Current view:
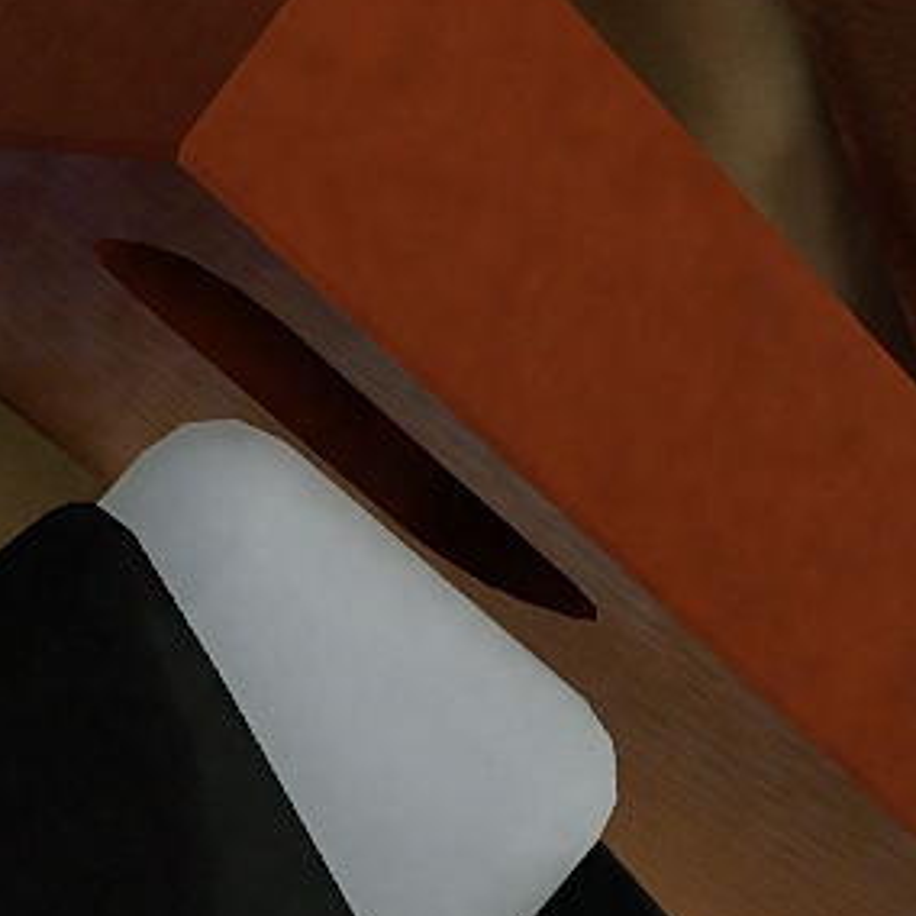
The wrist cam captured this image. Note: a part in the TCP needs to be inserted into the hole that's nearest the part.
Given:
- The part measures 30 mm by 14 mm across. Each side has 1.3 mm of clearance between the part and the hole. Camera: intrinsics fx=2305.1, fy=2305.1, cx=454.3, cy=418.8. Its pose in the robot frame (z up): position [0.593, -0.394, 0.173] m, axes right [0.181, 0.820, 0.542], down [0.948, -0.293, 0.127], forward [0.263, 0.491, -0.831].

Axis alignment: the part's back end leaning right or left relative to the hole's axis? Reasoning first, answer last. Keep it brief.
Leading end at (434, 571)
10 mm back along its center line: (306, 721)
If it were straight, that would be at (324, 735)
The difference has a component of 21.2 px left
At about 19.9 px/mm, that's 21.2 / 19.9 = 1.1 mm
Its back end leans asin(1.1 / 10) = 6° that way, so its leading end points right
=> left
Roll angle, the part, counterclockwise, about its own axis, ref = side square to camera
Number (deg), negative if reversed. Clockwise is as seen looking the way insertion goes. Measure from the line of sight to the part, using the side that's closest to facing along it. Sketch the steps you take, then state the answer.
Across its leading end, its midline runs from (238, 402) to (620, 731)
Square to the camera, that would run from (235, 401) to (634, 741)
So it's rolled about 16° clockwise
=> -16
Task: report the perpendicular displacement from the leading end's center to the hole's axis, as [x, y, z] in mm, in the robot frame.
[-4.9, -3.7, -4.0]
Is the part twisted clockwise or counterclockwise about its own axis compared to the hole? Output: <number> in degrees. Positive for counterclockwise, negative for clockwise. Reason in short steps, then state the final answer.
Across its leading end, its midline runs from (238, 402) to (620, 731)
Matched to the hole, that would run from (257, 416) to (591, 708)
So it's rolled about 17° counterclockwise
=> 17
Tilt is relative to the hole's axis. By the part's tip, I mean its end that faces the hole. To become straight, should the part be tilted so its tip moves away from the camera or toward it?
It should be tilted so its tip moves away from the camera.
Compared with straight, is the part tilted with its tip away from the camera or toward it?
It's tilted with its tip toward the camera.
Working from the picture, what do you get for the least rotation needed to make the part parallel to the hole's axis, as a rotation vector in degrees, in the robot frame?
[-9, -7, 0]
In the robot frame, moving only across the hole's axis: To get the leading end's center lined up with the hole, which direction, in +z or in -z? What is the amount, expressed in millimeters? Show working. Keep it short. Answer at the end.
Move right ≈ -7.3 mm, along [0.68, 0.51, 0.52]
Move away from the camera ≈ 0.2 mm, along [0.41, 0.31, -0.86]
z: -7.3 × 0.52 + 0.2 × -0.86 = -4.0 mm
=> -z, 4.0 mm
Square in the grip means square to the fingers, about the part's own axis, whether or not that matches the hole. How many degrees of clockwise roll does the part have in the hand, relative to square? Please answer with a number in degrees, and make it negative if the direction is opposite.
-16
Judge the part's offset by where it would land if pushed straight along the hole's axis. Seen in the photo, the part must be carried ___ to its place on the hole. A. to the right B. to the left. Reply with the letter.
B
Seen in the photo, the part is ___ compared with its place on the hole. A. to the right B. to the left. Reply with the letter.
A
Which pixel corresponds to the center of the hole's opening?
(351, 437)
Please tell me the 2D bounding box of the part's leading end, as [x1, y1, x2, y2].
[233, 399, 633, 740]
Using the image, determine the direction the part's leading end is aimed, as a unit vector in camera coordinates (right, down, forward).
[0.65, -0.76, 0.08]
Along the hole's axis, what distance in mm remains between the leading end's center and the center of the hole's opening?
3.3 mm
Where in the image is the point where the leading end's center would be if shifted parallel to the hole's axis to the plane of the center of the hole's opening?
(470, 517)
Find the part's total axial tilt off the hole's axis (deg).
11°
